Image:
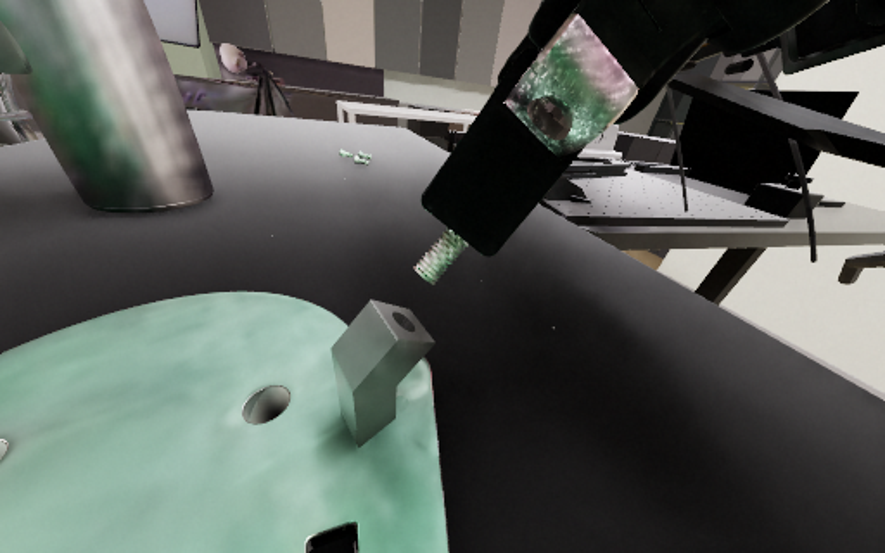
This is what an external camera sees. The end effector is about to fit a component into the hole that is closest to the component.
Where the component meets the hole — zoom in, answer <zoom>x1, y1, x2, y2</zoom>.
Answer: <zoom>280, 210, 460, 390</zoom>
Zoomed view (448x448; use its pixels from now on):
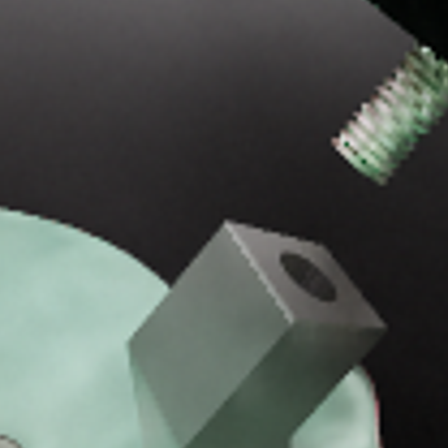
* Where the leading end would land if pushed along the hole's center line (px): (276, 258)

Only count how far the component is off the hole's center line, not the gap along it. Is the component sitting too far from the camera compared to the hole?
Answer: No

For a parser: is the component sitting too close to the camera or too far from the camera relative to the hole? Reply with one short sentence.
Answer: It is too close to the camera.
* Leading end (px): (359, 160)

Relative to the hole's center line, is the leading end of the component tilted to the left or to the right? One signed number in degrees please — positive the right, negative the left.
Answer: -1
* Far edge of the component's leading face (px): (364, 156)
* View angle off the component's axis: 79°
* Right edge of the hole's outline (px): (336, 299)
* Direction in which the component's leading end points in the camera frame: [-0.65, 0.74, 0.15]
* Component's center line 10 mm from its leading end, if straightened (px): (418, 90)
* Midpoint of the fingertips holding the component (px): (422, 47)
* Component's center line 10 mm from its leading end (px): (419, 91)
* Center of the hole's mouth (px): (309, 276)
